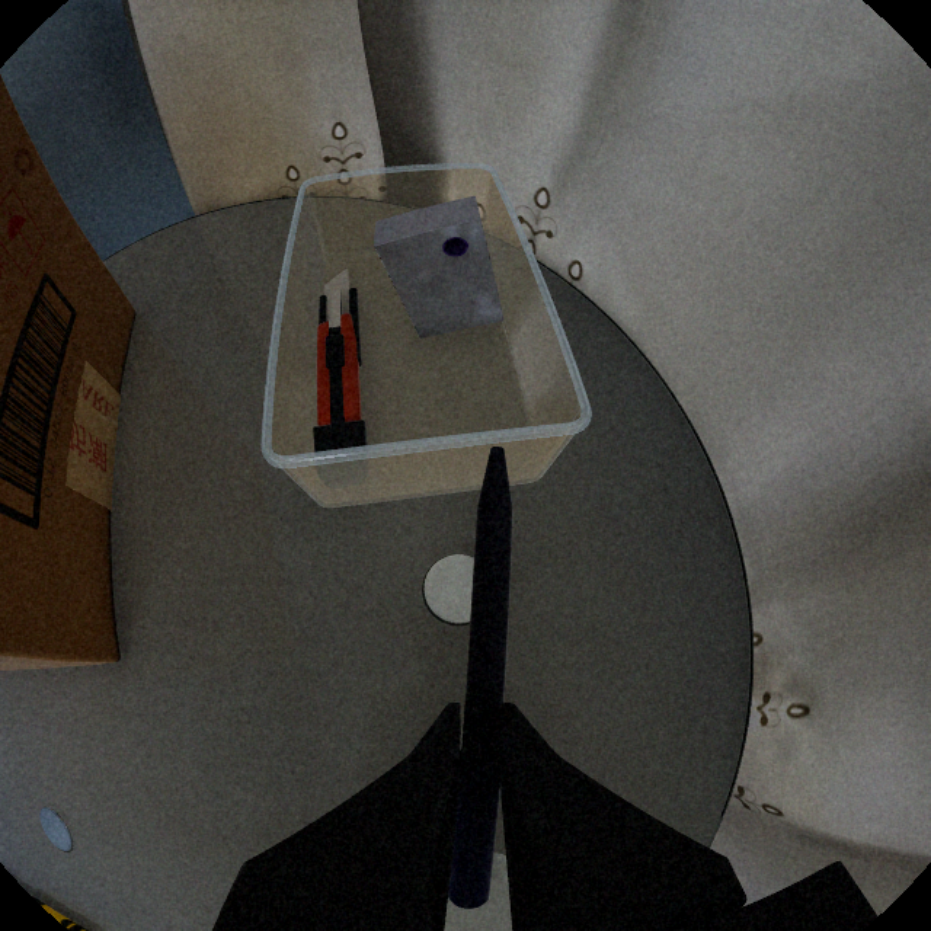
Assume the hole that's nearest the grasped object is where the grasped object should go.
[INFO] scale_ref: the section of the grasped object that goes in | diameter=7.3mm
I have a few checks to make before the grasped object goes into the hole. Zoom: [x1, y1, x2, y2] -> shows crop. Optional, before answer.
[230, 140, 630, 540]
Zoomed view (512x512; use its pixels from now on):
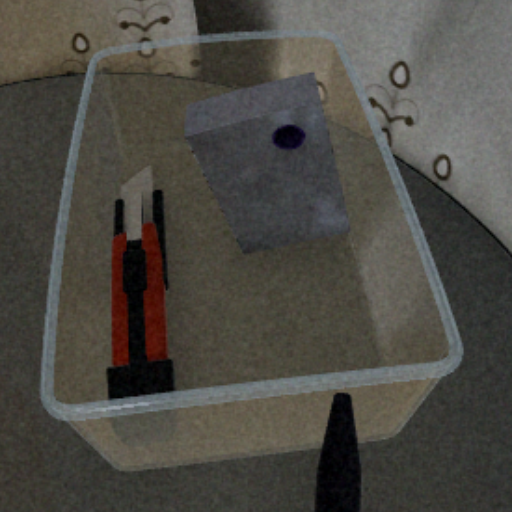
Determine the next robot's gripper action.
Swing the grasped object's tail end 9° right, pivoting on its leading end. Move the grasped object 4.7 mm left and 2.5 mm closer to the camera. Then push it straight in.
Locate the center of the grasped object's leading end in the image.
[342, 392]
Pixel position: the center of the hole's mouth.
[288, 137]
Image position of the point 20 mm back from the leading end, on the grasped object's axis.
[339, 477]
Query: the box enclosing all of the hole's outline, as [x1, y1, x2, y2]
[274, 126, 302, 148]
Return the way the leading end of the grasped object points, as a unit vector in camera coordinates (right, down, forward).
[0.06, -0.93, 0.36]
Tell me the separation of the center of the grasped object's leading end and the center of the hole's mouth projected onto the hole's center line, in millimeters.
88.6 mm
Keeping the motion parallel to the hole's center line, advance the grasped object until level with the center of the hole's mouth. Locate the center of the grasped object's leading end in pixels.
[304, 141]
